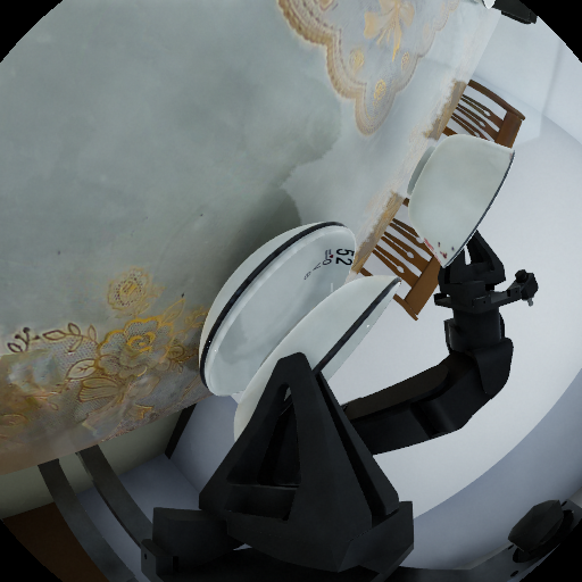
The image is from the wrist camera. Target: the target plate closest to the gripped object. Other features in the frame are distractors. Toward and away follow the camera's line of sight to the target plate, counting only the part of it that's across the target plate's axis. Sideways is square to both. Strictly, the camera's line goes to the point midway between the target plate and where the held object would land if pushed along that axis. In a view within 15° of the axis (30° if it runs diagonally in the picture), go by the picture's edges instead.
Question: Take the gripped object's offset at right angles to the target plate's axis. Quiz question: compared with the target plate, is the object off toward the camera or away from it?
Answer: Toward it
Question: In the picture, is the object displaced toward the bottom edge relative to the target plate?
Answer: Yes
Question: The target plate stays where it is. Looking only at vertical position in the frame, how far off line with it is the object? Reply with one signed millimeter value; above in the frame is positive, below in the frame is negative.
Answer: -14.8 mm
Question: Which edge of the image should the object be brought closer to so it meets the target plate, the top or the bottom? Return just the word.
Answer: top
